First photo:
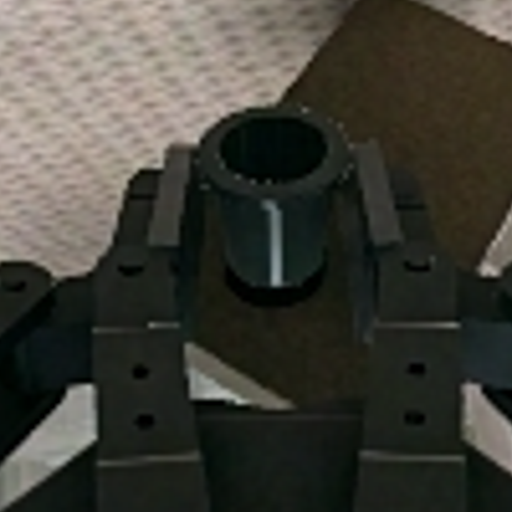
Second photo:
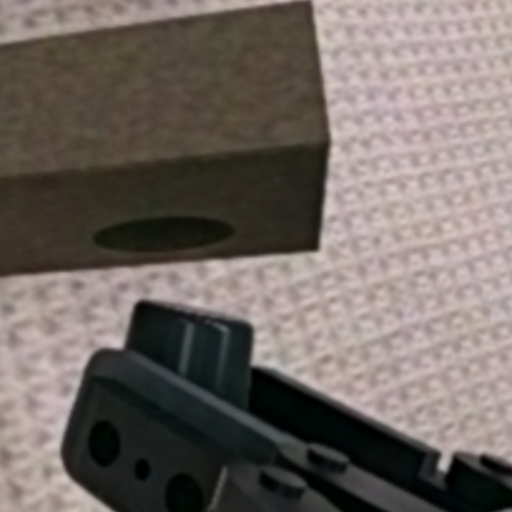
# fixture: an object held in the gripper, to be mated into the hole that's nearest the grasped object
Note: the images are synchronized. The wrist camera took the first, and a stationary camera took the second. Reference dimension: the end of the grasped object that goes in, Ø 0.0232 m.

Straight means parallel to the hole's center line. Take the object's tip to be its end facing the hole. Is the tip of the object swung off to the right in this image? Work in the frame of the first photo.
Yes.
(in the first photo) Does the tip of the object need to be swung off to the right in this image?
No.
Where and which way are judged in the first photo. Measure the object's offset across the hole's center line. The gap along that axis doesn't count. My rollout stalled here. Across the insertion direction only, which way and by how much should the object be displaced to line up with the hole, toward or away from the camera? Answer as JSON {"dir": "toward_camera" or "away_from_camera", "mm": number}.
{"dir": "away_from_camera", "mm": 5.8}
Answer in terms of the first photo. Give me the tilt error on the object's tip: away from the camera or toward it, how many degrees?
Toward the camera, 20°
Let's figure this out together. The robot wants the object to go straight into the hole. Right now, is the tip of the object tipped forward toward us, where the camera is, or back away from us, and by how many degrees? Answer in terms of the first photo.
Forward toward us, 20 degrees.
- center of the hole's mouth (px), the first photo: [273, 258]
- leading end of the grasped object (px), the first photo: [275, 256]
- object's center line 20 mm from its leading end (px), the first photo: [274, 187]
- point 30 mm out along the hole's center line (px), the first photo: [275, 199]
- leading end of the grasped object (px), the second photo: [194, 309]
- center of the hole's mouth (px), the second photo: [162, 235]
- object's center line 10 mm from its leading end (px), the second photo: [184, 368]
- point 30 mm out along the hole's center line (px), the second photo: [176, 408]
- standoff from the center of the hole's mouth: 14.2 mm
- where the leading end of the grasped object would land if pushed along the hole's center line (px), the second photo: [187, 228]
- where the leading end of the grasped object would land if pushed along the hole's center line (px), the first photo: [274, 281]
